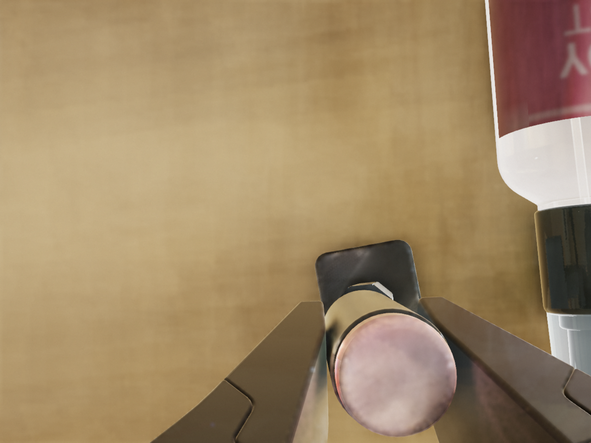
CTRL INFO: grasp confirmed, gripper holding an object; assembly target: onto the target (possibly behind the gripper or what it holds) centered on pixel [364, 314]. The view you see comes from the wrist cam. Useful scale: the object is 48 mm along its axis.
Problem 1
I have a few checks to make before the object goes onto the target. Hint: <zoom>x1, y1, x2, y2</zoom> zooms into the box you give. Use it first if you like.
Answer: <zoom>250, 200, 420, 370</zoom>
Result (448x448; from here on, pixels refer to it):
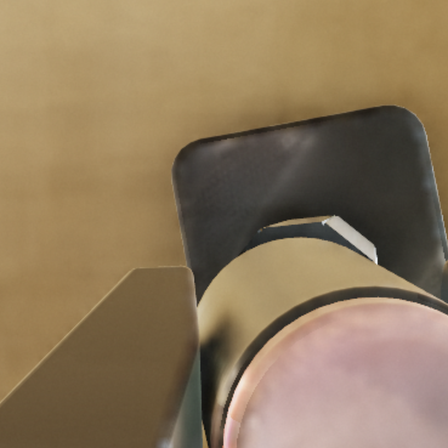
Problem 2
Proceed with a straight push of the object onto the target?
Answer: Not yet. Tilt the object's tail end 8° left, pivoting on its leading end. Shift the object 3 mm up in the image. Then guide it straight on.
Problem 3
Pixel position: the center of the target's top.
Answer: [300, 302]
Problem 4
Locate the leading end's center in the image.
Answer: [301, 349]
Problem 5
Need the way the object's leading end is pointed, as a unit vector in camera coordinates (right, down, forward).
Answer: [0.02, 0.06, 1.00]
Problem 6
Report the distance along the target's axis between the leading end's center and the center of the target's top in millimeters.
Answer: Hard to tell from nearly end-on: roughly 0 to 6 mm. A side view would settle it.
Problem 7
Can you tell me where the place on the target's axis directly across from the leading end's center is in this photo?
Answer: [299, 304]
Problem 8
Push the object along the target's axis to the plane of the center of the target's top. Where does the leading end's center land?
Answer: [302, 346]
